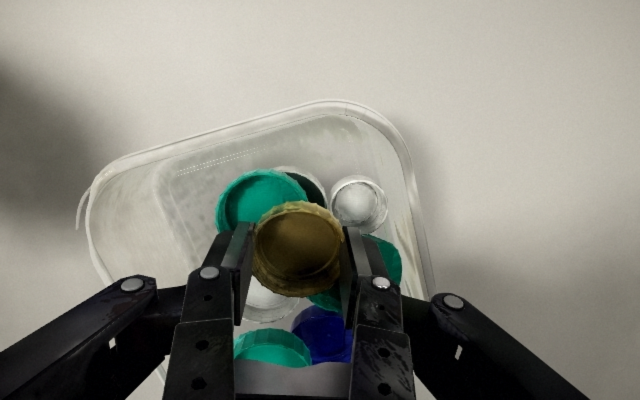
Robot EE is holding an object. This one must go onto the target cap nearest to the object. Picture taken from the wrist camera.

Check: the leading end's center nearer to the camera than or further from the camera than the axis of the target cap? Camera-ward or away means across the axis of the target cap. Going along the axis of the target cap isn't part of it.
Further

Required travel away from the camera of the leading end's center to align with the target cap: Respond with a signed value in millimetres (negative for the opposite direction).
-7

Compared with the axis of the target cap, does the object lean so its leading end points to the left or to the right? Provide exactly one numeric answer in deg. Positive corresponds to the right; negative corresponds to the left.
-1

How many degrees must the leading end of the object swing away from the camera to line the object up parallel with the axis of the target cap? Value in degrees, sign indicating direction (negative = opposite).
3

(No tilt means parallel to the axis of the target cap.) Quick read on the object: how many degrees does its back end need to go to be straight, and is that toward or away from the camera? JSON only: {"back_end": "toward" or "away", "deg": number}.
{"back_end": "toward", "deg": 3}

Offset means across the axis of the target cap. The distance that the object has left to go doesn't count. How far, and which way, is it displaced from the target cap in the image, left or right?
17 mm right

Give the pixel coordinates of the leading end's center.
(298, 242)

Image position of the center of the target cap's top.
(262, 219)

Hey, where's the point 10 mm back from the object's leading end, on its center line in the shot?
(298, 254)

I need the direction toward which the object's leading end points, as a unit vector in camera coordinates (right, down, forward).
[-0.04, -0.36, 0.93]

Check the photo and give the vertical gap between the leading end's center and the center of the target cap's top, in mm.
2 mm

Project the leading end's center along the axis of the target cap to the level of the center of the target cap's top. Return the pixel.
(298, 240)

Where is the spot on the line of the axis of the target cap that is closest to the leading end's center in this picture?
(262, 221)
